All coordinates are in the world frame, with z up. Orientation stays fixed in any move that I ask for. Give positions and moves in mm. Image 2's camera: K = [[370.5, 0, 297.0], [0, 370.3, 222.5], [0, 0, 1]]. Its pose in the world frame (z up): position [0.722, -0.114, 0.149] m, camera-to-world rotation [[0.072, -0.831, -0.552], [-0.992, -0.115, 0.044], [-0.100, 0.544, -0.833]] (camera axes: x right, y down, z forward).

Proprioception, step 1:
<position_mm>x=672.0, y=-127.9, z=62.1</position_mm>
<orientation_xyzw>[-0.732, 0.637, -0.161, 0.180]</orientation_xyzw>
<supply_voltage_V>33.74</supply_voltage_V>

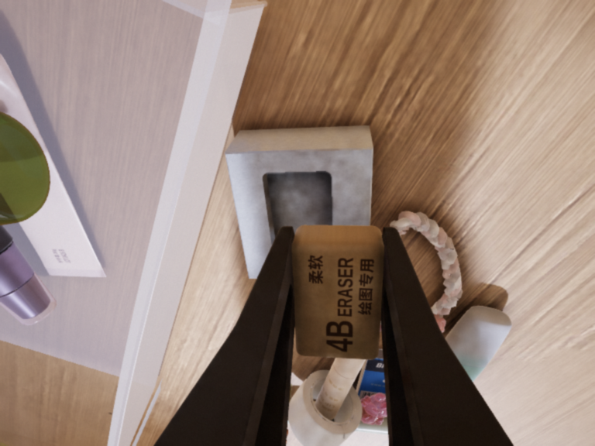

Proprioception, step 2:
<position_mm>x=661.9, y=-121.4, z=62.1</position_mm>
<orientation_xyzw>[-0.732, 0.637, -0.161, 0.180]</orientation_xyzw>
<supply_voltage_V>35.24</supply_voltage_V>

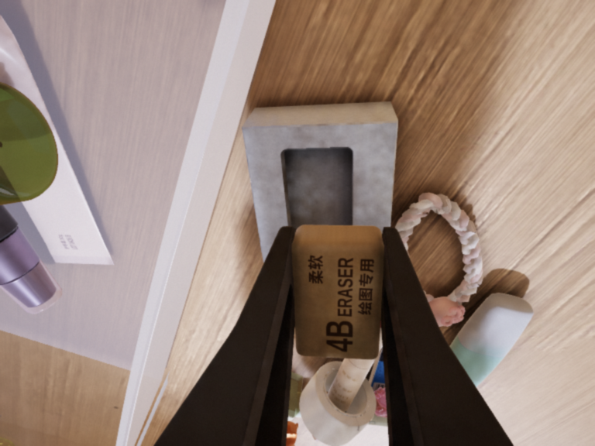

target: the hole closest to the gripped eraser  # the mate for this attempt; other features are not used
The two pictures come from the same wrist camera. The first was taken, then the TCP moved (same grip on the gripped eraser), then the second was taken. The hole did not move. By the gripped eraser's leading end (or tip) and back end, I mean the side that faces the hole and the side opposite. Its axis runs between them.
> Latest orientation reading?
[-0.732, 0.637, -0.161, 0.180]
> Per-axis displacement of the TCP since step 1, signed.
x=-10.1, y=6.5, z=0.0
